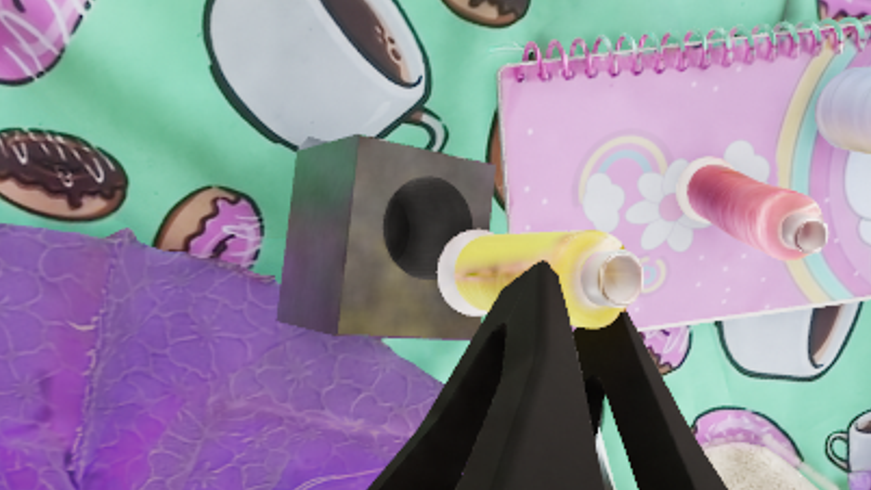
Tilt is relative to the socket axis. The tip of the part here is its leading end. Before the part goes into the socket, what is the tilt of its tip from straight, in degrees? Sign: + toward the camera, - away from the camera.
-10°

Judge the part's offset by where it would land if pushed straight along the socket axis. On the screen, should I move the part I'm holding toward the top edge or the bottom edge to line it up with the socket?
top

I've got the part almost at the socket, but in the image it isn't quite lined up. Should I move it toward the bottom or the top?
top

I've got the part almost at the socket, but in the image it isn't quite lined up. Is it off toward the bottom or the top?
bottom

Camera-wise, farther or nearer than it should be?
Farther
